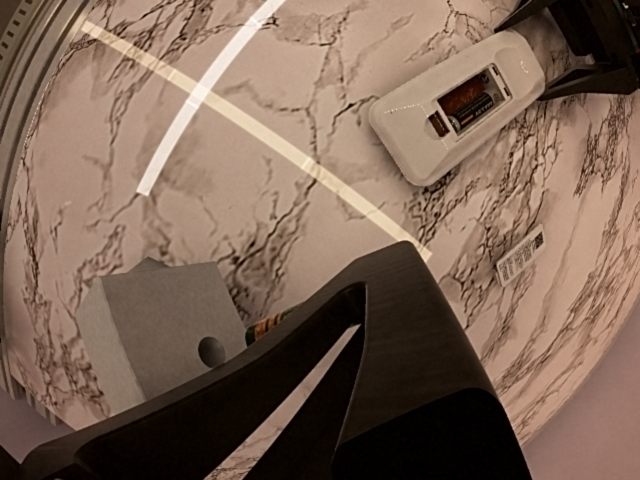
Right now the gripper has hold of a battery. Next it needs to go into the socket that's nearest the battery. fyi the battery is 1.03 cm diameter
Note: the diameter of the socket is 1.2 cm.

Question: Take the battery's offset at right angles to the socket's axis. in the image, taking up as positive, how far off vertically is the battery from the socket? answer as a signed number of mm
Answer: -2.2 mm
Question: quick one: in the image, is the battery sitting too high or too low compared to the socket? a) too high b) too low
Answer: b
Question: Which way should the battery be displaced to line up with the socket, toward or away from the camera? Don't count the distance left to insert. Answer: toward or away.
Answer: away
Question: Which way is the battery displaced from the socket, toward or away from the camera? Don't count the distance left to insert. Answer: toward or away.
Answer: toward
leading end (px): x=256, y=342
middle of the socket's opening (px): x=212, y=352
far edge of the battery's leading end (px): x=266, y=337
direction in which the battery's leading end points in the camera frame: [-0.79, 0.46, 0.40]
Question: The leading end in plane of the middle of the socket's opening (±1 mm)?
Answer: no
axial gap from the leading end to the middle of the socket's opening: 0.0262 m
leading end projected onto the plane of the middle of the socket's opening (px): x=205, y=361
